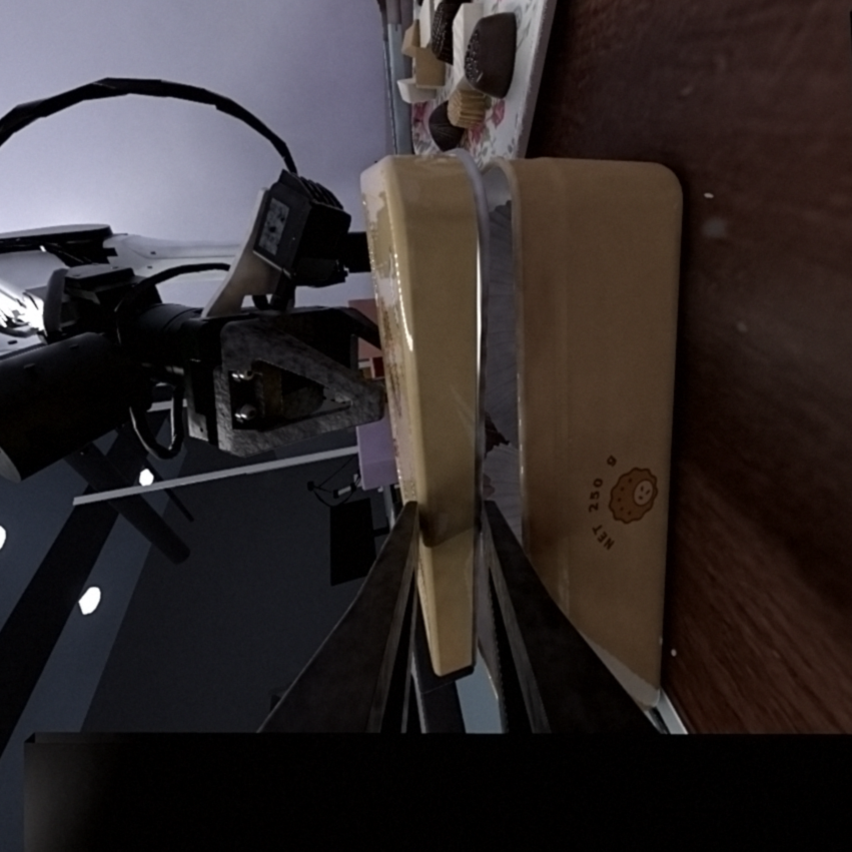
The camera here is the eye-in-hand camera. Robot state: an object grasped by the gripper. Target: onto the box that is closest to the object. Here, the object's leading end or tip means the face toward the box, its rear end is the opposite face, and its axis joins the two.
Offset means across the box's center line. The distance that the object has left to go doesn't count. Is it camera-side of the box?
No.
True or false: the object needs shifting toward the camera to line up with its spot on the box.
True
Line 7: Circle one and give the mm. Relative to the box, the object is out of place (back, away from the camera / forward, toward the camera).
Back, away from the camera, 4.8 mm
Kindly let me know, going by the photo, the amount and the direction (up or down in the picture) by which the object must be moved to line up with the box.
Down, 12.5 mm
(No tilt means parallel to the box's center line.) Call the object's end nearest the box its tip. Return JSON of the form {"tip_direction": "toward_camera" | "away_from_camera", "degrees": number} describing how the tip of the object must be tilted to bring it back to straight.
{"tip_direction": "away_from_camera", "degrees": 3}
